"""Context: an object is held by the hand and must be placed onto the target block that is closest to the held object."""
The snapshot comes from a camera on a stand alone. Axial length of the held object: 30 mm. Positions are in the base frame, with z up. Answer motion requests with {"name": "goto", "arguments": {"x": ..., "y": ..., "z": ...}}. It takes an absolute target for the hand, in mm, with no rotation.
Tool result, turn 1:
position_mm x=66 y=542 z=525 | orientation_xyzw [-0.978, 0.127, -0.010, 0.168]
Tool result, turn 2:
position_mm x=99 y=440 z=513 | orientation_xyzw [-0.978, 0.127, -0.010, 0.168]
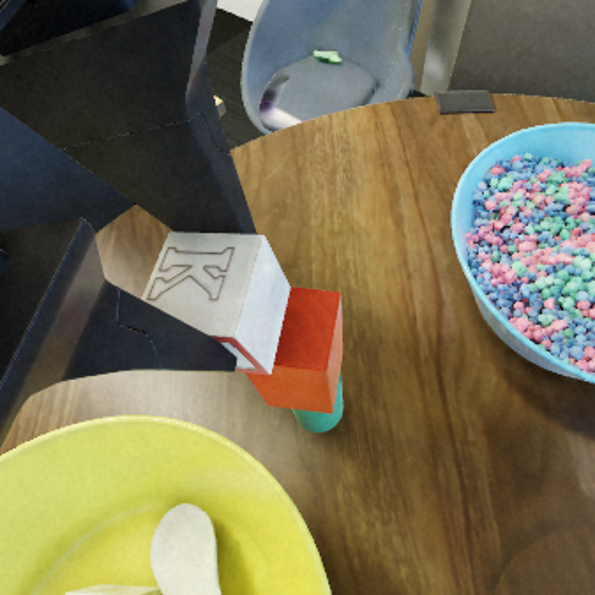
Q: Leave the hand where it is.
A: {"name": "goto", "arguments": {"x": 99, "y": 440, "z": 513}}
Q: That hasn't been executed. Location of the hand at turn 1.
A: x=66 y=542 z=525
